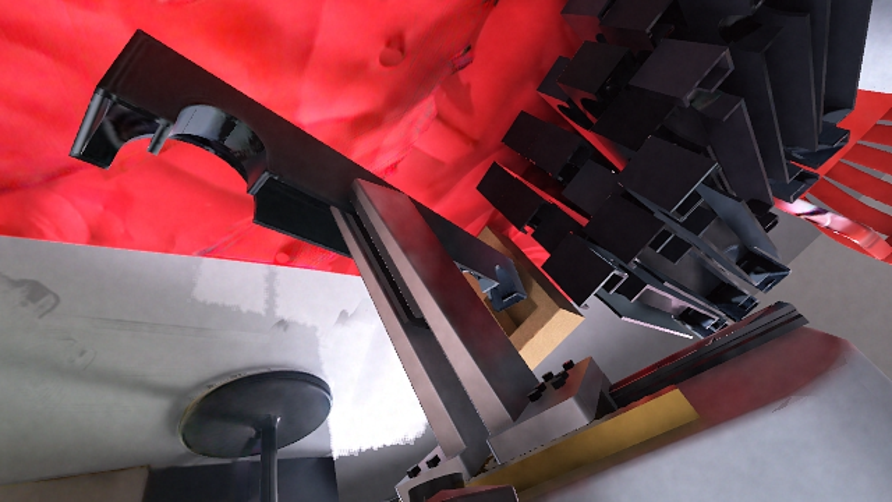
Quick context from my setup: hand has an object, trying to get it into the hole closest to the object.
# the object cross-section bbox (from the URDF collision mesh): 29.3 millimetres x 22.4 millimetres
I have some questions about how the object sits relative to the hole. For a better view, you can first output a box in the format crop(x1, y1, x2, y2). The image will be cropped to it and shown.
crop(370, 180, 570, 380)
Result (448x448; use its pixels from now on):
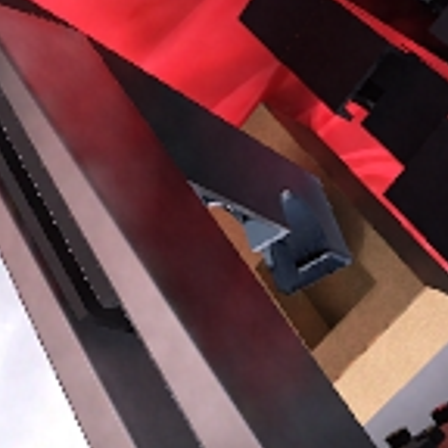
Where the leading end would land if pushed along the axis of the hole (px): (310, 238)
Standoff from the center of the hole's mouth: 3.0 mm
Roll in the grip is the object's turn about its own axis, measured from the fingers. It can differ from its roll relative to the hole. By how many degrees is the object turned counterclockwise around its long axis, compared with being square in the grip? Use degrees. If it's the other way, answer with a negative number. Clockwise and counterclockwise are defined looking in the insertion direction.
-5.9
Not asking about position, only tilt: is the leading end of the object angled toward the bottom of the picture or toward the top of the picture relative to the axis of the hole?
Down
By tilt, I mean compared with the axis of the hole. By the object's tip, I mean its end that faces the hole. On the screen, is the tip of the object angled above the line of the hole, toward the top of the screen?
No
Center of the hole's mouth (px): (311, 274)
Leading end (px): (304, 236)
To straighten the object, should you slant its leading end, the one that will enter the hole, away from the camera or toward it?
toward
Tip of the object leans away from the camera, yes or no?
Yes
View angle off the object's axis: 33.1 deg
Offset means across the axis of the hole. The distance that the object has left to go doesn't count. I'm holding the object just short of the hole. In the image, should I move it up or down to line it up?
down
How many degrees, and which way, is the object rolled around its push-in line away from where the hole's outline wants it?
17.0° clockwise.
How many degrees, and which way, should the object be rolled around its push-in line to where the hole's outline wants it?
17.0° counterclockwise.
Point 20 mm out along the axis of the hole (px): (267, 260)
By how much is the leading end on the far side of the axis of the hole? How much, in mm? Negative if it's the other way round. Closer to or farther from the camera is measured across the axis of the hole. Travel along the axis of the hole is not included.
4.9
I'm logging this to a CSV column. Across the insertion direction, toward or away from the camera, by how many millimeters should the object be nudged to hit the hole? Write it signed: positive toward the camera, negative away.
4.9
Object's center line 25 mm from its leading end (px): (258, 213)
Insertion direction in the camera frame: [0.72, 0.31, 0.62]
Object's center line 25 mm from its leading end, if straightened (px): (249, 214)
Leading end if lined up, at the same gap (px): (304, 272)
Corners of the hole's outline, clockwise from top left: (310, 202), (377, 282), (311, 352), (254, 268)
